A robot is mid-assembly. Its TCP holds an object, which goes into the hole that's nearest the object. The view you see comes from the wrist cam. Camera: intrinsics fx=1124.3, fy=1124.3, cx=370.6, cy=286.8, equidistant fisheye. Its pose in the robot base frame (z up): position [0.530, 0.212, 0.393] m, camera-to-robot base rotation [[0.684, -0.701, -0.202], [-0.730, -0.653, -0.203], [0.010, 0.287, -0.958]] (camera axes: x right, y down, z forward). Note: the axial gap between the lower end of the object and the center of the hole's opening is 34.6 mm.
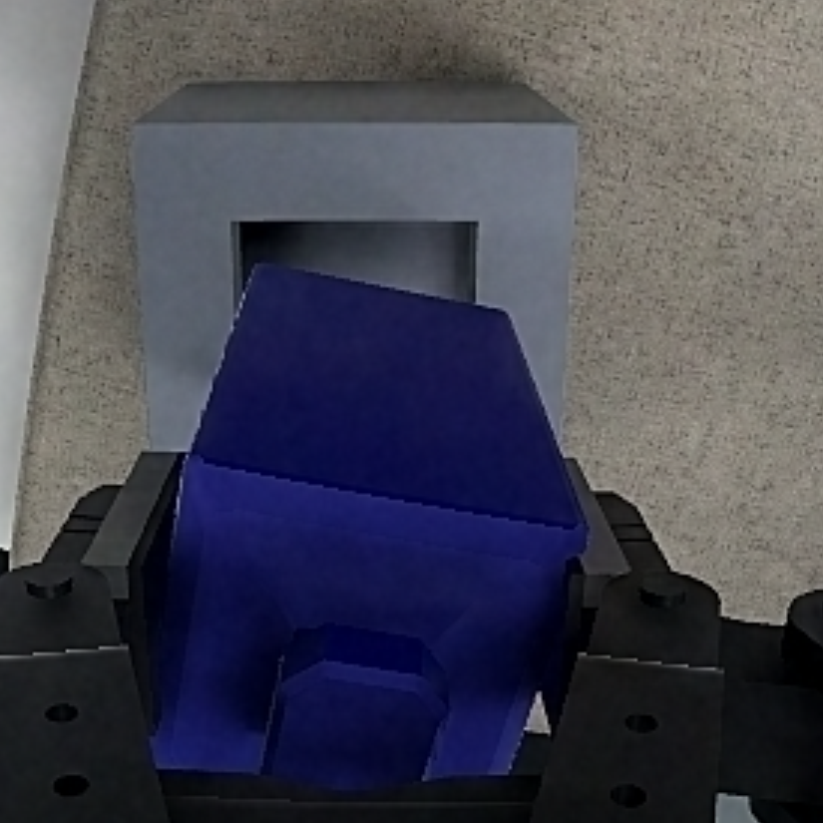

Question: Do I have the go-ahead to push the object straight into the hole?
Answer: No. Twist the object 12 deg counterclockwise, as seen from its rear end. Then push it straight in.
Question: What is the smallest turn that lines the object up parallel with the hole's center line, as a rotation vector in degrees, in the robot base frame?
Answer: [0, 0, 0]
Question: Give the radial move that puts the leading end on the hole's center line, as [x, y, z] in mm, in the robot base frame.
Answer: [-0.3, 0.7, 0.0]
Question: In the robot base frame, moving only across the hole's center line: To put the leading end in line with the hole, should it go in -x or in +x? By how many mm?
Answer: 0 mm
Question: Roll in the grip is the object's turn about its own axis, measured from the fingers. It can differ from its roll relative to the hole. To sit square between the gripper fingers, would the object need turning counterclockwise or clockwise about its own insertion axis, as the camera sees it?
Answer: Counterclockwise
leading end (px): [357, 403]
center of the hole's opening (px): [354, 337]
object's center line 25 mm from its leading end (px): [356, 465]
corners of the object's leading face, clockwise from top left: [255, 259], [510, 309], [451, 533], [214, 490]
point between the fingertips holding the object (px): [357, 535]
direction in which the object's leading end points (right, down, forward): [0.00, -0.29, 0.96]
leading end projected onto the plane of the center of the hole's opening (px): [358, 338]
